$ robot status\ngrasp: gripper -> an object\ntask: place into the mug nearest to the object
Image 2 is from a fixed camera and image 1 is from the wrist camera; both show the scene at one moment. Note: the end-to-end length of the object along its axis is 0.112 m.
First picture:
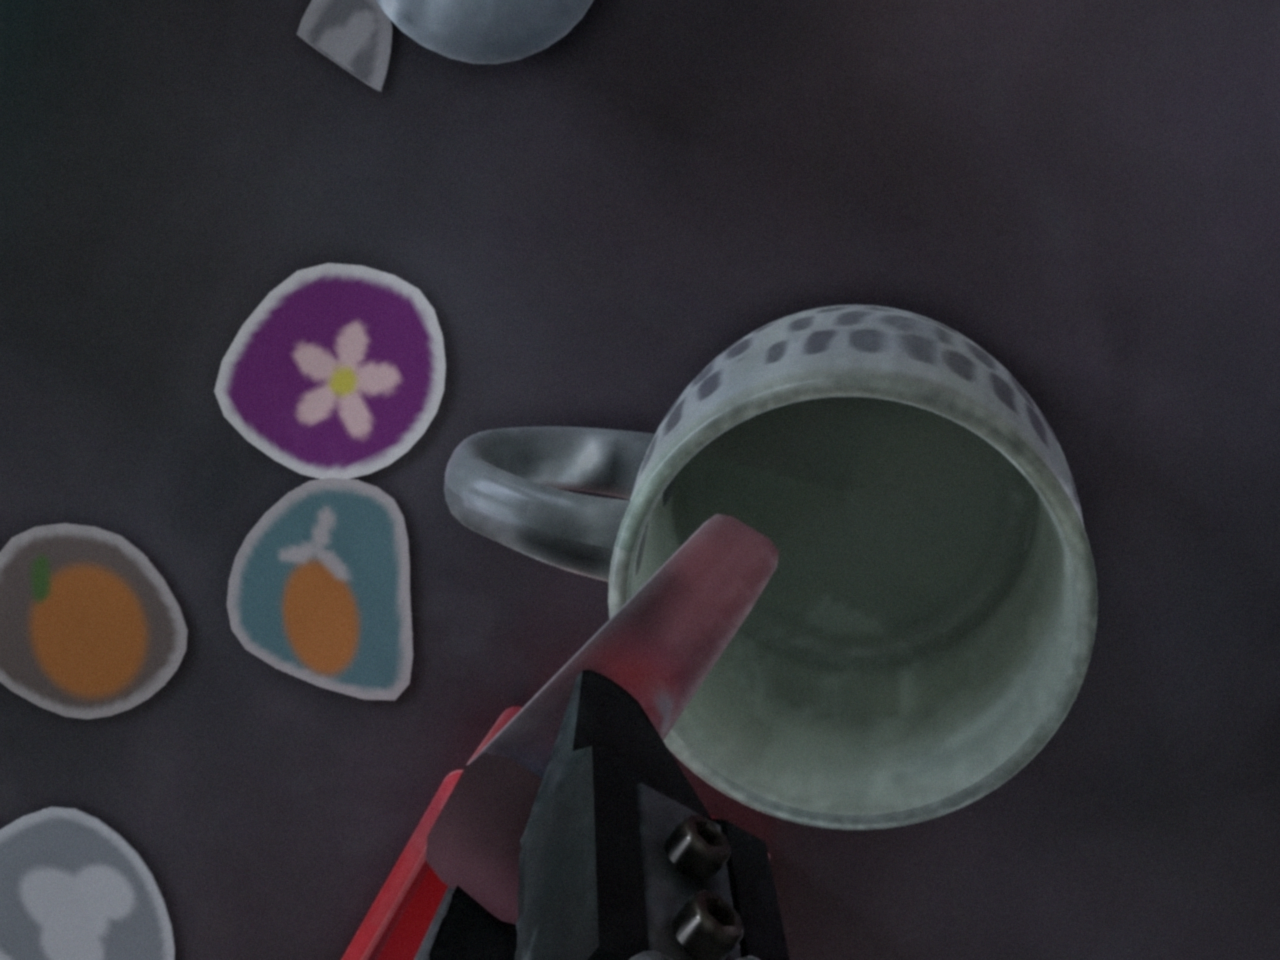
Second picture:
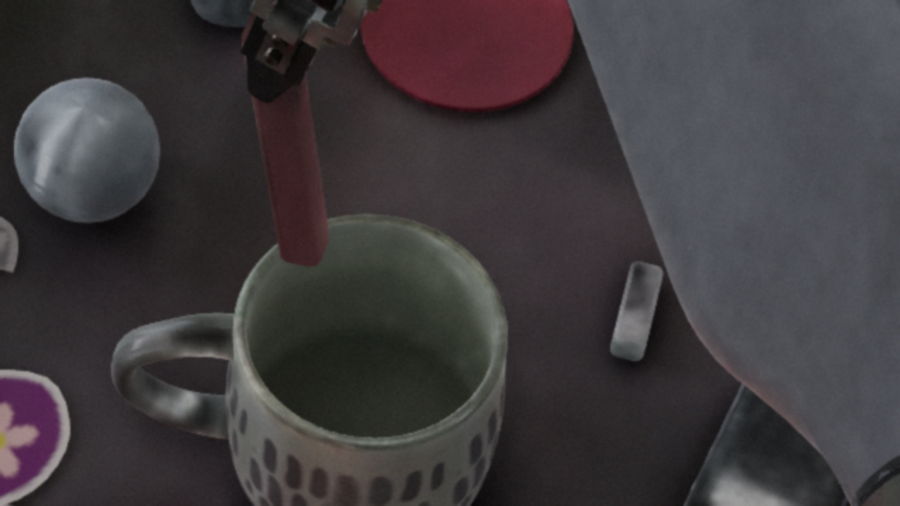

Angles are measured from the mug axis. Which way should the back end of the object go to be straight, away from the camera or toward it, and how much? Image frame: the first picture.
Away from the camera, 3 degrees.
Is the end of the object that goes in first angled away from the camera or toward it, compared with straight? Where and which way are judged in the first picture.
away
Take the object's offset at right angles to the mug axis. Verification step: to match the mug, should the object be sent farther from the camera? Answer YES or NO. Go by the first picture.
YES
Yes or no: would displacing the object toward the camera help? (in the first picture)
No
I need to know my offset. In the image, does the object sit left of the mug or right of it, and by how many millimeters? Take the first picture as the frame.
Left of it, 23.0 mm
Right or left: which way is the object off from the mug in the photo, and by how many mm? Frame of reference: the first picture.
Left, 23.0 mm
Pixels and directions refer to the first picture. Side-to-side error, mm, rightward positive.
-23.0 mm
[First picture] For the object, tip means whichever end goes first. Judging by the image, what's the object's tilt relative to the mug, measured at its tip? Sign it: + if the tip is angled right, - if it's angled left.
7°
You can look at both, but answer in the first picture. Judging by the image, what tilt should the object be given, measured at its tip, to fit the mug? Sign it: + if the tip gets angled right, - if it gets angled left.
-7°
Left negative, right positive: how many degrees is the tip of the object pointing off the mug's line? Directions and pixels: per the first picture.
7°
